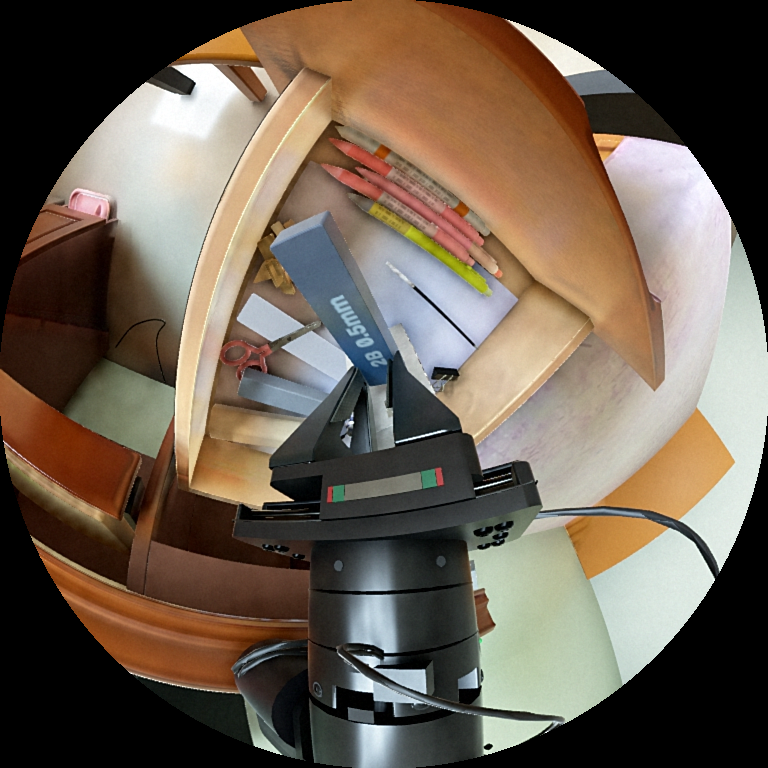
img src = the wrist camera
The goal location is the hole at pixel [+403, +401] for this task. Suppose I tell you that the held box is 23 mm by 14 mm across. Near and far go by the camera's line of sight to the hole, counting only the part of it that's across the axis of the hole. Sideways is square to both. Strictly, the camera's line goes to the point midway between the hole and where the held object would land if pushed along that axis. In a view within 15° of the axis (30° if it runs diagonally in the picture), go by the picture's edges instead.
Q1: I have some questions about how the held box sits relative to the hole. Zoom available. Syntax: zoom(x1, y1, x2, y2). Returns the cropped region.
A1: zoom(300, 230, 540, 470)
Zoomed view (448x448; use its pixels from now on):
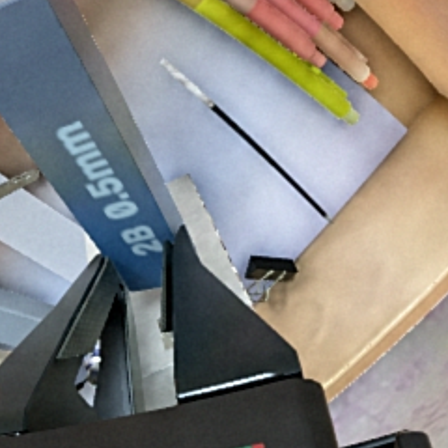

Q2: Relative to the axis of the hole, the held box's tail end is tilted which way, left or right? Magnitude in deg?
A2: right, 1°

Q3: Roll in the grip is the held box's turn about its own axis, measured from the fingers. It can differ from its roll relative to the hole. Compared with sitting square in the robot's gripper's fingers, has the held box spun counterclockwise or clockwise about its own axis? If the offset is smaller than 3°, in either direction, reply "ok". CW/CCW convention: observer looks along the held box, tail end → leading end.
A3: clockwise

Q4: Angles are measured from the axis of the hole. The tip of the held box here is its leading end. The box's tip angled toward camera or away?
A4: away

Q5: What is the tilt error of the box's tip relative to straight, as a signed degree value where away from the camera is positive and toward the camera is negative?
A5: +12°

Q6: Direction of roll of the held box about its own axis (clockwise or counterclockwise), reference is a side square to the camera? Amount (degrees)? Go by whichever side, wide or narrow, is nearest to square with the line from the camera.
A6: clockwise, 27°

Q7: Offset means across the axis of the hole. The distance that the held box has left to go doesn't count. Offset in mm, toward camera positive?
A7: -14.0 mm

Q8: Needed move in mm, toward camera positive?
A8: 14.0 mm

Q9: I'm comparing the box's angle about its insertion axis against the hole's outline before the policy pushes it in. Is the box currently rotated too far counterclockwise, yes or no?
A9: No.

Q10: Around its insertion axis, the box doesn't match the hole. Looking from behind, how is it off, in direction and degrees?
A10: Clockwise by 18°
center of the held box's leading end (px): (163, 270)
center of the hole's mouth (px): (193, 319)
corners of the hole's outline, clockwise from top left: (157, 319), (220, 289), (232, 320), (165, 351)
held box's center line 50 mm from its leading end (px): (101, 166)
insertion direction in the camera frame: [0.42, 0.63, 0.65]
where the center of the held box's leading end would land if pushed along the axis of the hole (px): (178, 294)
